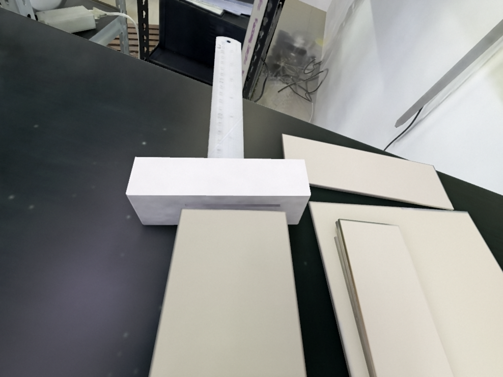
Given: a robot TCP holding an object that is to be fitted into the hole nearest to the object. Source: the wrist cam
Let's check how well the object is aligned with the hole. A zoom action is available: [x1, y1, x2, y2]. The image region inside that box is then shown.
[120, 87, 410, 377]
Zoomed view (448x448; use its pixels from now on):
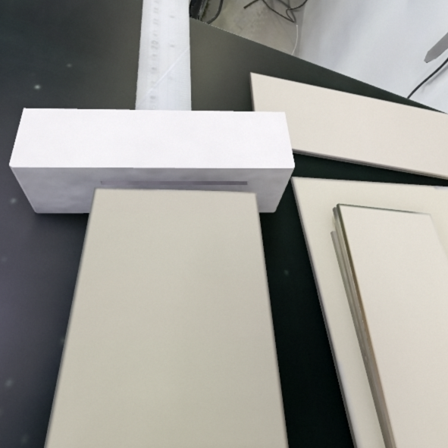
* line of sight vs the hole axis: 59 deg
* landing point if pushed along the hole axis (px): (176, 165)
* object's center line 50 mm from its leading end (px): (171, 356)

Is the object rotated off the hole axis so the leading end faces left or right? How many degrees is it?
right, 2 deg

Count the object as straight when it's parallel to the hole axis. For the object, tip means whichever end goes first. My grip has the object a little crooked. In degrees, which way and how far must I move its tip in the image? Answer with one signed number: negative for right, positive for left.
2°
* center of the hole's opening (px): (175, 183)
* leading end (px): (176, 191)

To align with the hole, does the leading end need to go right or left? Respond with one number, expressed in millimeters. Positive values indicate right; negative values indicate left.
-0.3

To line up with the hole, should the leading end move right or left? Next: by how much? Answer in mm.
left, 0.3 mm

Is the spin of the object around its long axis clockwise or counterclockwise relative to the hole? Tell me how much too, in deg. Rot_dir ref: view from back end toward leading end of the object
clockwise, 1 deg
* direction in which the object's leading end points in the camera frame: [-0.02, -0.74, 0.67]
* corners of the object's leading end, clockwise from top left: (94, 186), (256, 192), (255, 195), (95, 190)
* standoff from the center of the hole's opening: 10.1 mm
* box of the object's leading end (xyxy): [94, 186, 256, 195]
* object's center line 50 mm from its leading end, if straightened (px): (176, 362)

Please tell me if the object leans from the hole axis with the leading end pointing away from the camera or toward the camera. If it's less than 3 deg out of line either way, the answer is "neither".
away

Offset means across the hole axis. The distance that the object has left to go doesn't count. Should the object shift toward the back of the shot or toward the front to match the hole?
Toward the back

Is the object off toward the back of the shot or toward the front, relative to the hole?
Toward the front
